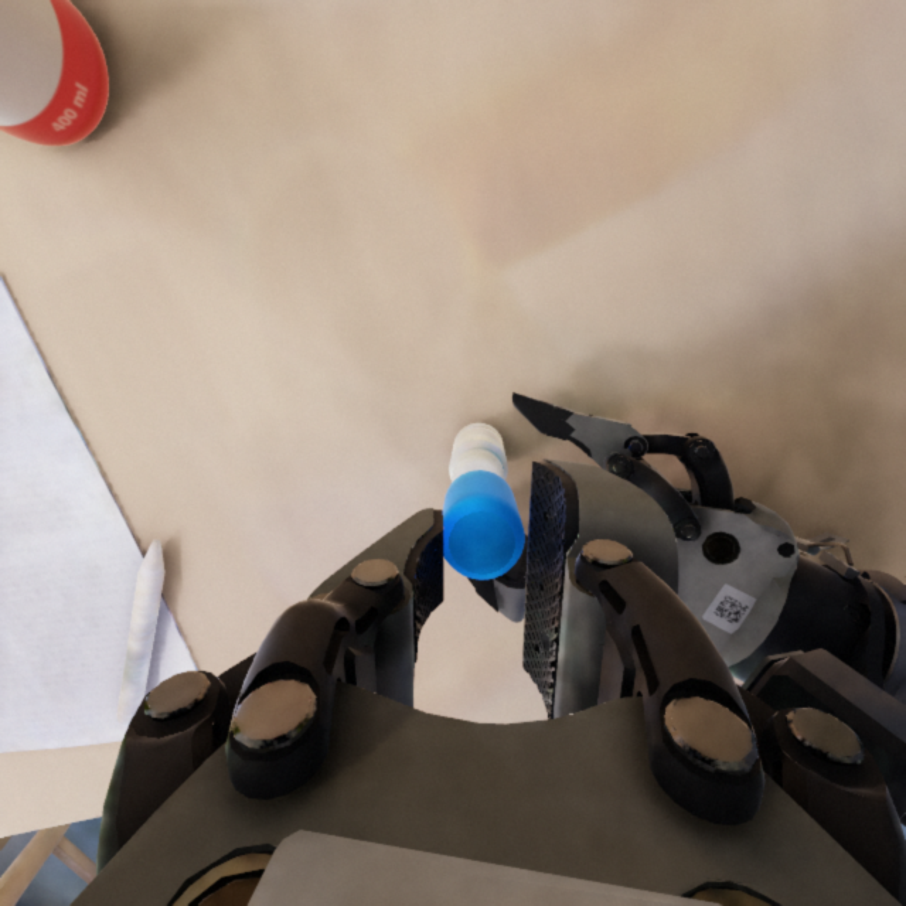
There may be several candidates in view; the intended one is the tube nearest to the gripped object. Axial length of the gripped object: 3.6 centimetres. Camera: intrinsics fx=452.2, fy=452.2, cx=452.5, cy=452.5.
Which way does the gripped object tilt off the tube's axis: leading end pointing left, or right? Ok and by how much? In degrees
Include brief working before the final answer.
Leading end at (479, 504)
30 mm back along its center line: (481, 535)
If it were straight, that would be at (479, 542)
The difference has a component of 1.8 px right
At about 3.5 px/mm, that's 1.8 / 3.5 = 0.5 mm
Its back end leans asin(0.5 / 30) = 1° that way, so its leading end points left
So: left, 1°

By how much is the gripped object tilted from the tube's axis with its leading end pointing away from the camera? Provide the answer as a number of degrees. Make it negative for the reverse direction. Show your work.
Leading end at (479, 504)
30 mm back along its center line: (481, 535)
If it were straight, that would be at (479, 542)
The difference has a component of 6.8 px toward the camera
At about 3.21 px/mm, that's 6.8 / 3.21 = 2.1 mm
Its back end leans asin(2.1 / 30) = 4° that way, so its leading end points away from the camera
So: 4
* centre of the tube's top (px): (478, 482)
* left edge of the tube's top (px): (451, 482)
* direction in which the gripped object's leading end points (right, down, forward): [0.04, -0.19, 0.98]
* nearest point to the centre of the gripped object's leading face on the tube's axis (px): (478, 505)
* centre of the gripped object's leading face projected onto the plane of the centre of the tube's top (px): (479, 481)
